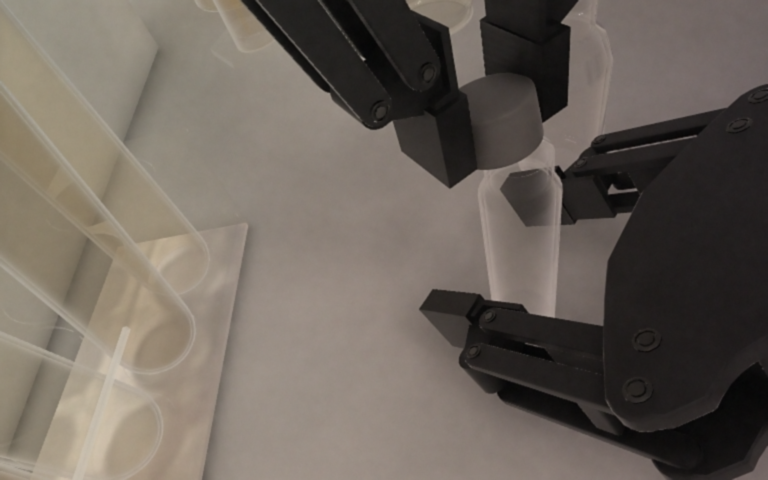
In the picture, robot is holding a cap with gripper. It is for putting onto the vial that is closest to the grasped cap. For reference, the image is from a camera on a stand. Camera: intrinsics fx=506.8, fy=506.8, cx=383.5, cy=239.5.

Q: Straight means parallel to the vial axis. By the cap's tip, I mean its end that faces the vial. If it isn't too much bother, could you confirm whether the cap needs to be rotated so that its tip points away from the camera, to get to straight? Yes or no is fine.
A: Yes

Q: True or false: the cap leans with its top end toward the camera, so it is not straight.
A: False

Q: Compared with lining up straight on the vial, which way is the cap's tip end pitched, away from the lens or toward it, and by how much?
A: Toward the lens, 10°

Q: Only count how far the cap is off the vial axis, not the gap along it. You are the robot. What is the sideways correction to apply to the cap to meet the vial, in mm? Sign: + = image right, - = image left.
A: +4.1 mm

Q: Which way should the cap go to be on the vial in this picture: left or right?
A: right

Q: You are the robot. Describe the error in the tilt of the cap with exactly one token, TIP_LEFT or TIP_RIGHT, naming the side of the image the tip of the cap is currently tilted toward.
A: TIP_RIGHT

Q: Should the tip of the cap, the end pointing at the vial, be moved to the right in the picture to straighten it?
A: No
